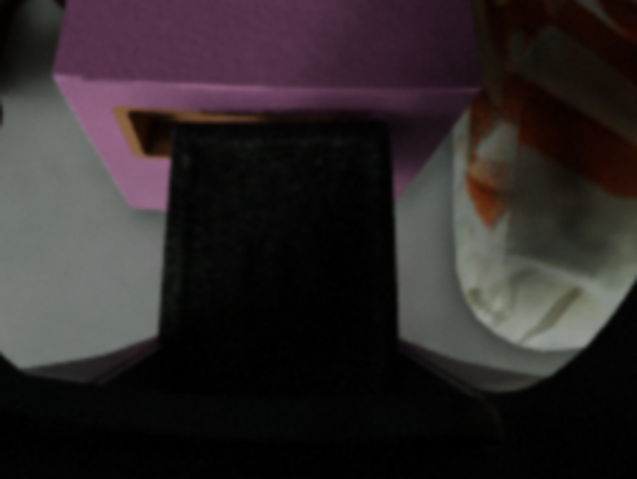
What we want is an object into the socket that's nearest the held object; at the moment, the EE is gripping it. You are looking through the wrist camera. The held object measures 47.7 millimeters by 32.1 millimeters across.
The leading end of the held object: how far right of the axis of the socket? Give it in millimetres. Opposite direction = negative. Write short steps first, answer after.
Leading end at (283, 141), socket at (235, 140)
Gap along the axis ≈ 3.3 mm
Pushed straight in, it lands at (283, 128)
Its miss has a component of 46.9 px right
Scale that way ≈ 4.09 px/mm
Offset = 46.9 / 4.09 = 11.5 mm
Final answer: 11.5
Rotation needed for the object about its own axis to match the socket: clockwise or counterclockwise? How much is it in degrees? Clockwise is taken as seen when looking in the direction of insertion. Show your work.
Across its leading end, its midline runs from (184, 140) to (382, 139)
Matched to the socket, that would run from (183, 138) to (381, 141)
So it's rolled about 5° counterclockwise
Final answer: Clockwise, 5°
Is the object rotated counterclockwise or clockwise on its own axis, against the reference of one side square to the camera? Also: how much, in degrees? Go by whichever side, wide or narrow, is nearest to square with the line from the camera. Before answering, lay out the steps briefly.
Across its leading end, its midline runs from (184, 140) to (382, 139)
Square to the camera, that would run from (183, 139) to (382, 140)
So it's rolled about 2° counterclockwise
Final answer: Counterclockwise, 2°
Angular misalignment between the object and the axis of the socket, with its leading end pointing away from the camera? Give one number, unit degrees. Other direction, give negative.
-1
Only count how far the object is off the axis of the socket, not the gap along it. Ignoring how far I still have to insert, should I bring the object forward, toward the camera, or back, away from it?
I should bring it back.
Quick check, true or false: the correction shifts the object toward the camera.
False
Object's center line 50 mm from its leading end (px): (279, 352)
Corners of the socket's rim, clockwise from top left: (125, 109), (345, 118), (329, 163), (144, 155)
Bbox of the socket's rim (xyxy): [125, 109, 345, 163]
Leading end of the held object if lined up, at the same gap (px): (235, 153)
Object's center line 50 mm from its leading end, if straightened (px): (277, 352)
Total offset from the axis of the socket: 15.4 mm
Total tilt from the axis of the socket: 1°
